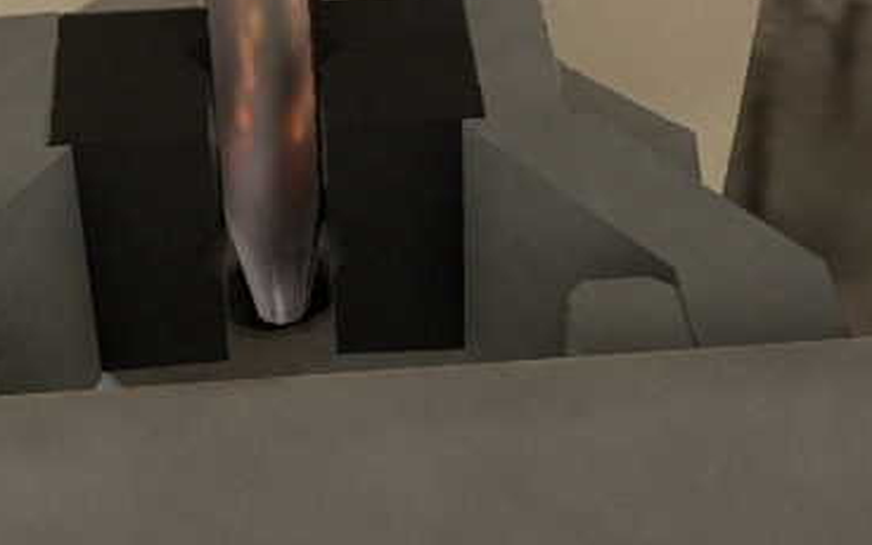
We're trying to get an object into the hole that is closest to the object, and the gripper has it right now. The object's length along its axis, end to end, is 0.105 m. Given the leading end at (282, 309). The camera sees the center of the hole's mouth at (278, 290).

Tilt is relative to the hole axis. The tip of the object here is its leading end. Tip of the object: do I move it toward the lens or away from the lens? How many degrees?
Away from the lens, 3.2°
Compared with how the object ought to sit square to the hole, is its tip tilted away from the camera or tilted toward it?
Toward it
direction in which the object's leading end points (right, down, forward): [0.05, 0.88, 0.47]
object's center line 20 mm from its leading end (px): (263, 54)
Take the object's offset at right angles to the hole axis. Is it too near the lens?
Yes
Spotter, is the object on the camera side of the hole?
Yes
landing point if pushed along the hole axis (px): (298, 369)
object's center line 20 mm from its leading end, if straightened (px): (218, 71)
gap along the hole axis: 0.005 m
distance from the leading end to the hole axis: 0.010 m
